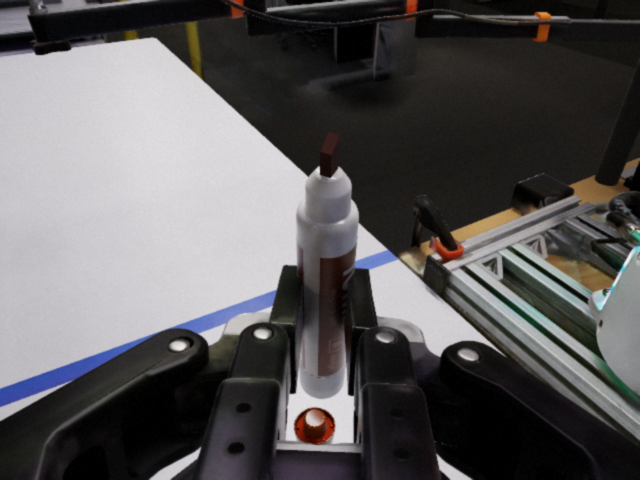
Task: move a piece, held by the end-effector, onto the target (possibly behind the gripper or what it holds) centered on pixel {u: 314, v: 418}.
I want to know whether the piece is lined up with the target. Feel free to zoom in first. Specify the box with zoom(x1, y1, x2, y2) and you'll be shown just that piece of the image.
zoom(230, 310, 390, 470)
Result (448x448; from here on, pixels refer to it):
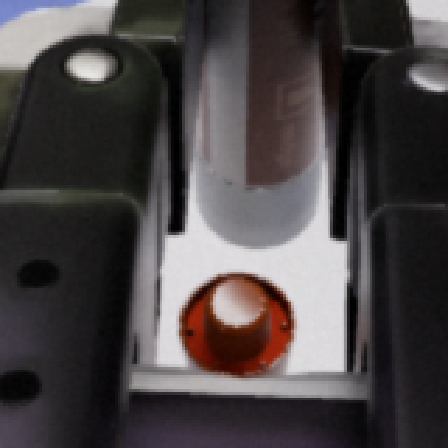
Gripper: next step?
Tilt the piece's top 9° farther from the camera, pivoting on its bottom. Shift the piece 0.31 cm left and 0.21 cm farther from the camera. Then slide it straight on.
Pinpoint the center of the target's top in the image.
(236, 303)
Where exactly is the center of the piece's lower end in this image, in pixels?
(257, 191)
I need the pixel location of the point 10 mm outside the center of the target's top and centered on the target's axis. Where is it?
(236, 265)
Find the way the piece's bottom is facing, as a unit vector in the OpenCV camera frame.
[-0.01, 0.70, 0.71]
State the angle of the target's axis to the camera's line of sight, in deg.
33°
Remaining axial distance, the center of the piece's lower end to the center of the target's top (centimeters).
3.07 cm
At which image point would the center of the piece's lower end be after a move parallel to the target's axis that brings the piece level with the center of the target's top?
(256, 314)
